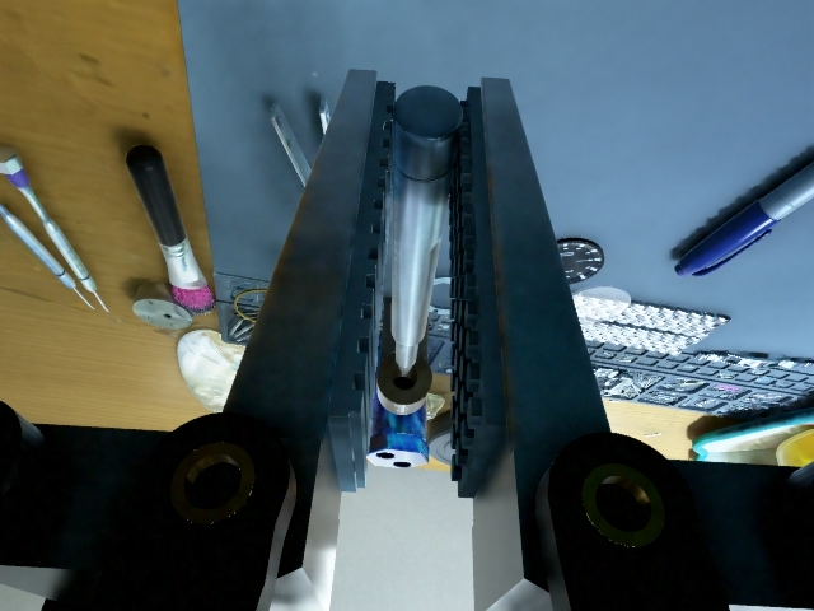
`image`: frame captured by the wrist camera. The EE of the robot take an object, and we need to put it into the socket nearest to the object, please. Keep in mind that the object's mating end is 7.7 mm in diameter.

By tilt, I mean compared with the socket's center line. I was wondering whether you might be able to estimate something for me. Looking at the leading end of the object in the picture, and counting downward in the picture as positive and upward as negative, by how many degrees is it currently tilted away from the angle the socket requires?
+4°
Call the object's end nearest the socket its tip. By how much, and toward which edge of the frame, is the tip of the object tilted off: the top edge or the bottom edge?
4° toward the bottom edge
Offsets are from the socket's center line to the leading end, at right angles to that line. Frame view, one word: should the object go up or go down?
down
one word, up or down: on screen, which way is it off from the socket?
up
